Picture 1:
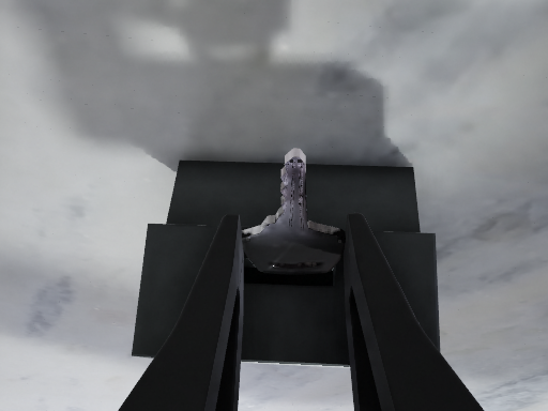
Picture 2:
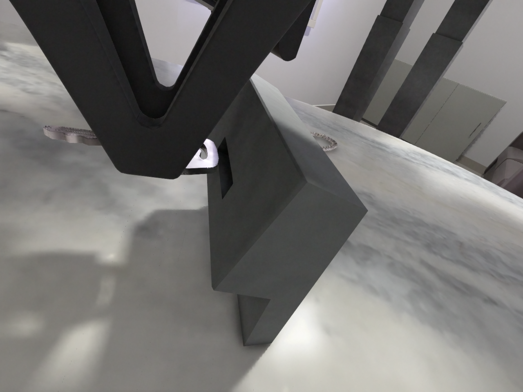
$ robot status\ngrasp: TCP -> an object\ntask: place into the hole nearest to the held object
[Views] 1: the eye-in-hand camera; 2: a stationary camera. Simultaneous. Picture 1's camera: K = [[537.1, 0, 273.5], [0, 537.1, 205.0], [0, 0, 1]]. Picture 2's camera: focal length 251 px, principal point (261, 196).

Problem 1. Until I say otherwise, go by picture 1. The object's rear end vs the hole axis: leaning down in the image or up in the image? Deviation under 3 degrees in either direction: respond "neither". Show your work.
Leading end at (293, 271)
30 mm back along its center line: (294, 203)
If it were straight, that would be at (291, 243)
The difference has a component of 41.6 px up in the image
At about 4.76 px/mm, that's 41.6 / 4.76 = 8.7 mm
Its rear end leans asin(8.7 / 30) = 17° that way, so its leading end points down in the image
So: up
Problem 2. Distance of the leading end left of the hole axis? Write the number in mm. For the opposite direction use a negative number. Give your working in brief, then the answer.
Leading end at (293, 271), hole at (281, 272)
Gap along the axis ≈ 1.8 mm
Pushed straight in, it lands at (293, 272)
Its miss has a component of 12.1 px right
Scale that way ≈ 3.92 px/mm
Offset = 12.1 / 3.92 = 3.1 mm
So: -3.1
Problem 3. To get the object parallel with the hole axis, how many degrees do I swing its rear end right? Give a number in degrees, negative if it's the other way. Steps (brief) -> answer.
Leading end at (293, 271)
30 mm back along its center line: (294, 203)
If it were straight, that would be at (291, 243)
The difference has a component of 4.2 px right
At about 4.95 px/mm, that's 4.2 / 4.95 = 0.8 mm
Its rear end leans asin(0.8 / 30) = 2° that way, so its leading end points left
So: -2
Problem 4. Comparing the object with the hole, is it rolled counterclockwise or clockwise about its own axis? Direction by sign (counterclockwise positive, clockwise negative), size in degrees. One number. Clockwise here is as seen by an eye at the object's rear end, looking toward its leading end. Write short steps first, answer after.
Across its leading end, its midline runs from (260, 270) to (326, 271)
Matched to the hole, that would run from (260, 269) to (326, 272)
So it's rolled about 2° counterclockwise
So: 2
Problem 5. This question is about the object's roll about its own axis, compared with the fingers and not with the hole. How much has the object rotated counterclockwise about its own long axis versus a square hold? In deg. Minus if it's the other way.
-2
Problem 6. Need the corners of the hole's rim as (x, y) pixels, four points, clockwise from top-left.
(228, 257), (335, 261), (335, 286), (226, 282)
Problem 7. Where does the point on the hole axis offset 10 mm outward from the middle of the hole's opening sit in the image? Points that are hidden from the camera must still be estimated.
(279, 264)
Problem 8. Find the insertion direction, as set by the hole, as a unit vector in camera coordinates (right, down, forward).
[0.05, 0.30, 0.95]
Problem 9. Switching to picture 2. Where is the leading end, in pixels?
(218, 156)
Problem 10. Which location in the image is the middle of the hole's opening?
(223, 164)
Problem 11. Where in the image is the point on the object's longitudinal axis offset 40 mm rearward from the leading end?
(70, 133)
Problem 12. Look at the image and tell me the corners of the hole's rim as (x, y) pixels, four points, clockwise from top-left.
(225, 135), (233, 183), (222, 199), (216, 150)
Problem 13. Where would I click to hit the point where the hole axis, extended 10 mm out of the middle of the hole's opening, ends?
(193, 151)
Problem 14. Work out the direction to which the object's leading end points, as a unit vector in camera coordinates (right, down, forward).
[0.94, 0.11, 0.31]
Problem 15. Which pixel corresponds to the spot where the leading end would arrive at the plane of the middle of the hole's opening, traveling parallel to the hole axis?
(223, 159)
